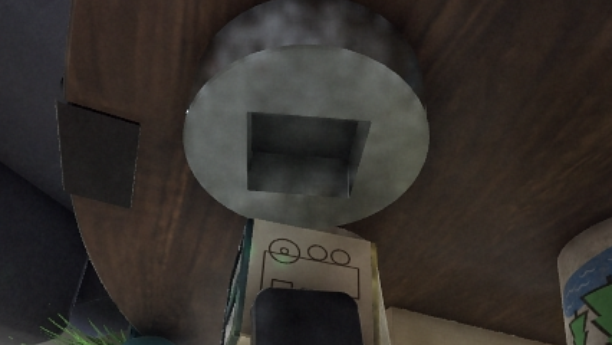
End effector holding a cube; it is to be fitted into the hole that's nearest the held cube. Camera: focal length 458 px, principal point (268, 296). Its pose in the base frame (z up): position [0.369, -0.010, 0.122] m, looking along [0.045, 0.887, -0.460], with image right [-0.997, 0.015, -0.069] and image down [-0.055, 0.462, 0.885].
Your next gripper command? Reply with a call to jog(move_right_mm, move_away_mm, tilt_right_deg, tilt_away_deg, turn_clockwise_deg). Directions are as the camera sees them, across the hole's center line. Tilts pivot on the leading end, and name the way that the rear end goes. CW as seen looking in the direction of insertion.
jog(0.4, 3.4, 1, 1, -10)
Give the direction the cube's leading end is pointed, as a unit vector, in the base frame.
[-0.01, 0.01, -1.00]
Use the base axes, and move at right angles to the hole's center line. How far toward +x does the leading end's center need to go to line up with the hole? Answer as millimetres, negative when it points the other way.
-0.4
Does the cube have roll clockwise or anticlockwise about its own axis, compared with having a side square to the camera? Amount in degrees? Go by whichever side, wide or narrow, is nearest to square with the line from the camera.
13.6° clockwise
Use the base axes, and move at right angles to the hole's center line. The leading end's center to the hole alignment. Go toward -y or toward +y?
+y
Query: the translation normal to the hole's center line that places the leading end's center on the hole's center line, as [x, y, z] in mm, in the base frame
[-0.4, 3.4, 0.0]
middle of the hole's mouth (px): (303, 159)
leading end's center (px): (297, 260)
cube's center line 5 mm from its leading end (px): (296, 277)
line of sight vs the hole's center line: 45.8°
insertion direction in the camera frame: [0.07, -0.89, 0.46]
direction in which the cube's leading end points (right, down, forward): [0.08, -0.88, 0.47]
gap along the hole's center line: 38.4 mm
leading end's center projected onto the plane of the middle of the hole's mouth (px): (302, 151)
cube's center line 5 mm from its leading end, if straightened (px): (296, 277)
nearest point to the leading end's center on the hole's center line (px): (298, 267)
